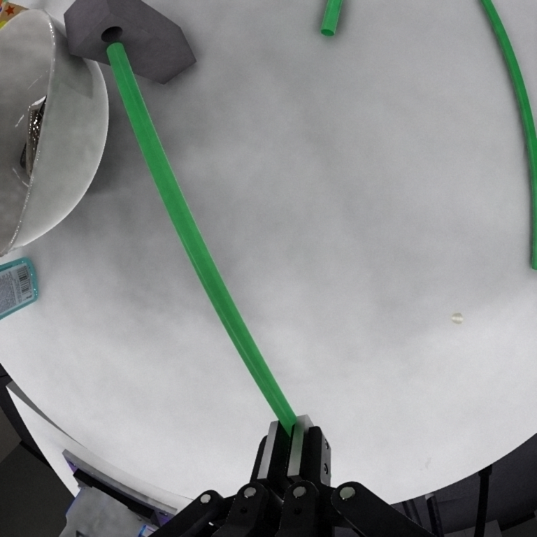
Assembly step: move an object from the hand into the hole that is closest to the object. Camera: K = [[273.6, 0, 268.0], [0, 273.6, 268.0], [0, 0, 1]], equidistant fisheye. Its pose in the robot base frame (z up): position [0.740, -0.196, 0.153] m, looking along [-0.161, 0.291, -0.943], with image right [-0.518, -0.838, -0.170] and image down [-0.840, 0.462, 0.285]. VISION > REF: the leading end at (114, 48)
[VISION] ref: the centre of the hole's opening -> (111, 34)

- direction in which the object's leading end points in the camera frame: [-0.42, -0.89, -0.17]
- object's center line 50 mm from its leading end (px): (143, 127)
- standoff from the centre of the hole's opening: 2.1 mm
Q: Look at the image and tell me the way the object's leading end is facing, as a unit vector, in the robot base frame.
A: [0.99, -0.11, -0.02]
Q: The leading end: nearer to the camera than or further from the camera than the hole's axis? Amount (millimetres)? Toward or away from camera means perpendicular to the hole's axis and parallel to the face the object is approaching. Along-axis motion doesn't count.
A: further, 8.6 mm
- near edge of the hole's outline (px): (109, 27)
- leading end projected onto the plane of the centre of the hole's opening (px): (114, 46)
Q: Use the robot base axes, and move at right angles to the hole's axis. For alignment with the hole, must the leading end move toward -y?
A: yes
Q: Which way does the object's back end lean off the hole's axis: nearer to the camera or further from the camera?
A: nearer
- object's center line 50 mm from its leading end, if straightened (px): (142, 129)
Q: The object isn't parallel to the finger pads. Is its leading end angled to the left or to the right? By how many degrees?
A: 0°
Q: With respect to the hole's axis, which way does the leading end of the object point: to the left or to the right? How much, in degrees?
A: left, 1°
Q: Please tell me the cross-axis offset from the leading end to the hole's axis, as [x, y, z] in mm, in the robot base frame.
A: [-0.6, -4.6, 7.3]
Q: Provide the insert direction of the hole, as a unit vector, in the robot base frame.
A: [0.99, -0.14, 0.00]
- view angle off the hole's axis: 44°
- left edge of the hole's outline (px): (101, 38)
